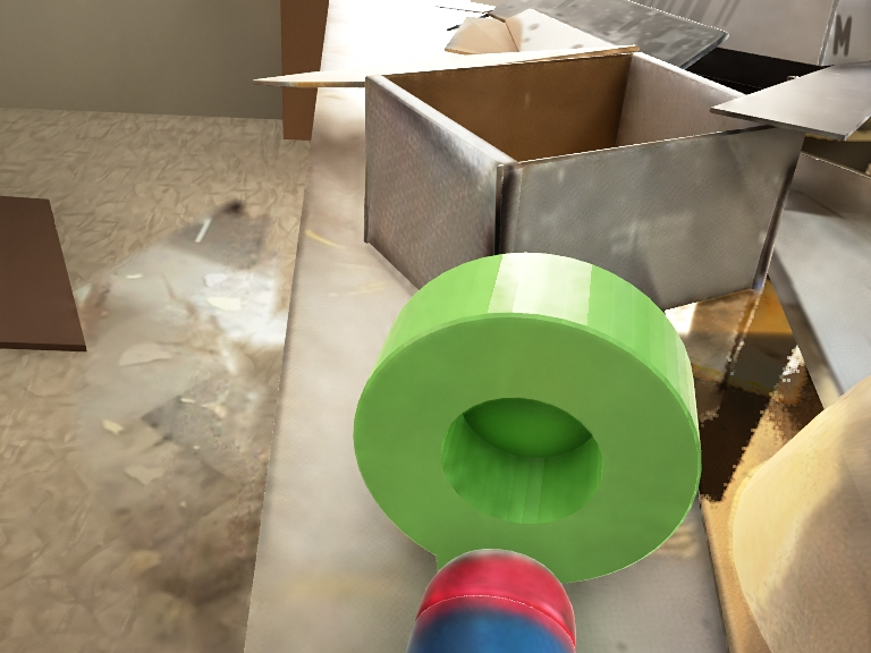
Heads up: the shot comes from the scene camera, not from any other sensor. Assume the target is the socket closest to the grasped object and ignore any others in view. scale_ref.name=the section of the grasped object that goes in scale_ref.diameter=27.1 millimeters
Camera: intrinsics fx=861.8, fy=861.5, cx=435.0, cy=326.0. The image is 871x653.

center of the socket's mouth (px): (520, 463)
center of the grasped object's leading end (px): (501, 585)
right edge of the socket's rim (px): (602, 478)
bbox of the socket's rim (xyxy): [441, 397, 602, 523]
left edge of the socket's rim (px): (440, 449)
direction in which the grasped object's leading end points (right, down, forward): [0.18, -0.58, 0.80]
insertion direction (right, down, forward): [0.19, -0.52, 0.83]

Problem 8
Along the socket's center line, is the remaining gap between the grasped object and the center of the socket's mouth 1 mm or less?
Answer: no
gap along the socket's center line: 29.9 mm
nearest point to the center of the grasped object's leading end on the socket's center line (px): (501, 578)
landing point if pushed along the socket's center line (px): (520, 470)

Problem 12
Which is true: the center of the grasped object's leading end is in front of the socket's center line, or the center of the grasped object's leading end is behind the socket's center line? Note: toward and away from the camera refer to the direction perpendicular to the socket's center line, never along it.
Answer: behind

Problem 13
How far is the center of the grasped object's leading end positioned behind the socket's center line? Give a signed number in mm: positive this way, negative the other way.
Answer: 1.7

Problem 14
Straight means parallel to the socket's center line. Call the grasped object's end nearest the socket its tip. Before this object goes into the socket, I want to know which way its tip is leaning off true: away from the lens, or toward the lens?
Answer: Toward the lens

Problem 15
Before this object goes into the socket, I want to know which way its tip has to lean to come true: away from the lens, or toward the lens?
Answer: Away from the lens
